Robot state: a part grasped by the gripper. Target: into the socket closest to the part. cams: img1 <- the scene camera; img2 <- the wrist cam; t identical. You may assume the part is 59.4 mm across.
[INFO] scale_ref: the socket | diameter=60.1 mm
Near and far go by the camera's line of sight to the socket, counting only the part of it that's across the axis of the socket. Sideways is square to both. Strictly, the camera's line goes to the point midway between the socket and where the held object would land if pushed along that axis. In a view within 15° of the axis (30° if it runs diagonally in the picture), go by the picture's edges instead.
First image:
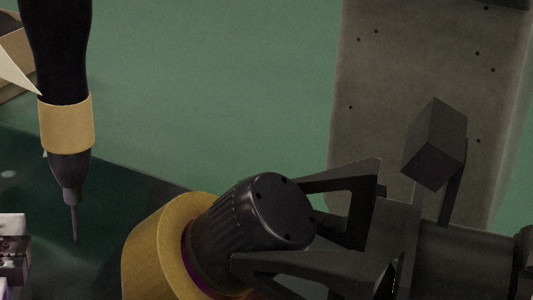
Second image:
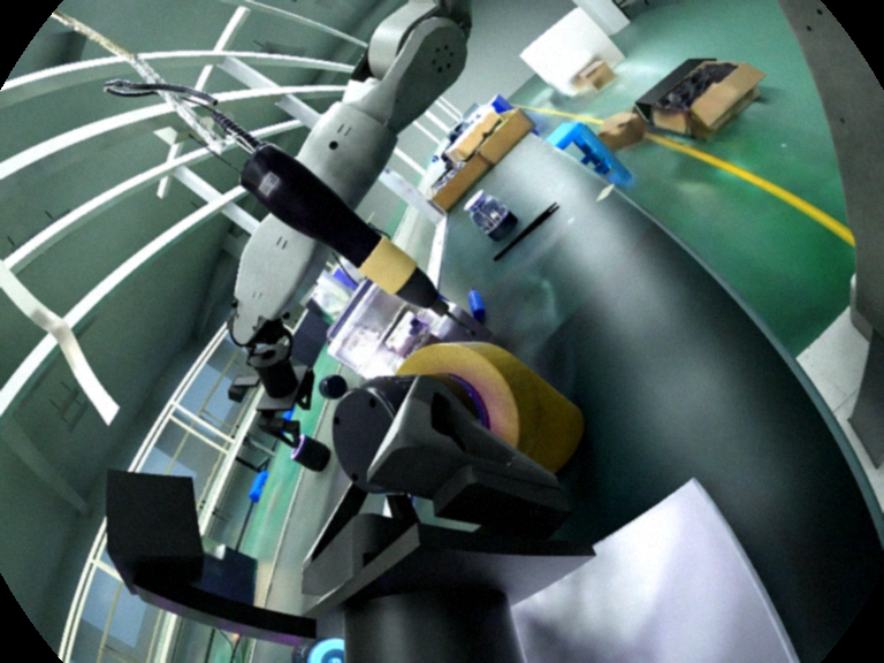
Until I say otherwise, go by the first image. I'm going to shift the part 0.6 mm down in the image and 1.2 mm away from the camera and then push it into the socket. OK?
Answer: Not yet. That move goes the wrong way. Tilt the part's tail end 3° down in the image, pivoting on its leading end. Move the part 0.6 mm down in the image and 1.2 mm toward the camera. Then slide it straight in.
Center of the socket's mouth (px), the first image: [218, 258]
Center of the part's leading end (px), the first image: [221, 255]
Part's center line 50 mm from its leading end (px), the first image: [270, 219]
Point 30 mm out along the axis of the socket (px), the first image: [249, 239]
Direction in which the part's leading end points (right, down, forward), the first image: [-0.62, 0.51, 0.59]
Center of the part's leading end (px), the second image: [444, 421]
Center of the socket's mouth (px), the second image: [445, 422]
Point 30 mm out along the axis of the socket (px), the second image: [414, 433]
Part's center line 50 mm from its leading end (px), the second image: [384, 437]
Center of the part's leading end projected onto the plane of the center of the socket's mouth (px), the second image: [446, 420]
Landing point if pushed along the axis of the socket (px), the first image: [219, 256]
